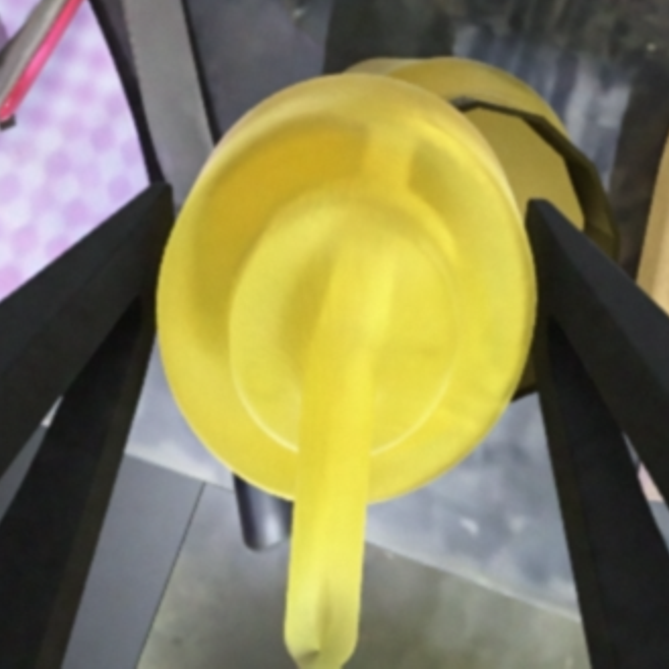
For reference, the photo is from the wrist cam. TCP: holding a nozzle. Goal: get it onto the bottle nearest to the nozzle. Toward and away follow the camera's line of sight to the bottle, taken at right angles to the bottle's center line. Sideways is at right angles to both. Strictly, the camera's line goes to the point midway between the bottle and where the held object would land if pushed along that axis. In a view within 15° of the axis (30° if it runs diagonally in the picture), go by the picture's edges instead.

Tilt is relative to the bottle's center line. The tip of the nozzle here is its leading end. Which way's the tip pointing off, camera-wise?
Toward the camera.

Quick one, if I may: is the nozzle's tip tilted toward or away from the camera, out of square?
Toward

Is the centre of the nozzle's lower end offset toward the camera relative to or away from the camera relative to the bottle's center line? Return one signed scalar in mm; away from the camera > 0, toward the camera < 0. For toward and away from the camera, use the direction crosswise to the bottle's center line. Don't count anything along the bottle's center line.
-17.6

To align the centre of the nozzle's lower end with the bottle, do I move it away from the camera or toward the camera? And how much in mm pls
Away, 17.6 mm

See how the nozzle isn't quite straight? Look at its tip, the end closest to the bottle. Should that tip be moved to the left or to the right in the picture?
Left

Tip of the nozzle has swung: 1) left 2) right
2

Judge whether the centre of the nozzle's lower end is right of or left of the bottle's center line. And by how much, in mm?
Left, 20.4 mm
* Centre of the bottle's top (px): (489, 245)
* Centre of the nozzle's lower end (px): (349, 243)
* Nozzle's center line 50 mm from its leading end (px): (325, 593)
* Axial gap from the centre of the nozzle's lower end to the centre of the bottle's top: 12.9 mm
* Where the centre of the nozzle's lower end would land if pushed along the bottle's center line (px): (345, 222)
